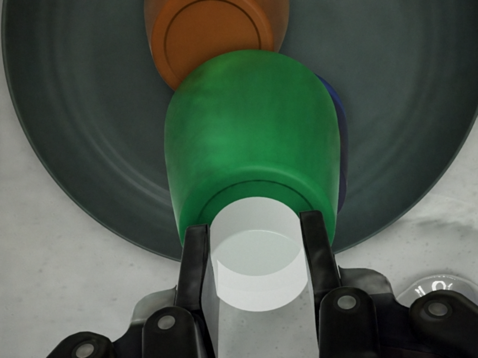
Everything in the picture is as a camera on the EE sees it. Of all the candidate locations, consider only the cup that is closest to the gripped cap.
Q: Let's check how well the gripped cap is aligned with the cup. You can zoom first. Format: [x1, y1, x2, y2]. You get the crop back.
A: [110, 70, 380, 340]
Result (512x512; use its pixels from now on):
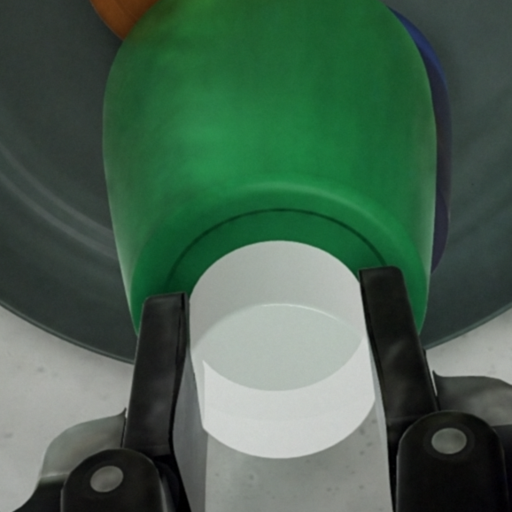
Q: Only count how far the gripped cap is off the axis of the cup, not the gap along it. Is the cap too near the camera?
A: Yes
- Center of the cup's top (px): (278, 308)
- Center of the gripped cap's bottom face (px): (277, 318)
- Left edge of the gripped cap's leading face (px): (187, 324)
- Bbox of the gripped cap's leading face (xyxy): [187, 241, 367, 390]
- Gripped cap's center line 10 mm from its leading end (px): (279, 354)
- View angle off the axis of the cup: 34°
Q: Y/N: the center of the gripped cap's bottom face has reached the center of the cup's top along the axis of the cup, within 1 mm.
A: No
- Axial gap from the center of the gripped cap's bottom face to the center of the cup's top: 7.9 mm
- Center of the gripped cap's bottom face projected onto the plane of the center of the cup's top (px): (275, 292)
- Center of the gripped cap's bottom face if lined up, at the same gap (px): (280, 335)
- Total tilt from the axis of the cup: 1°
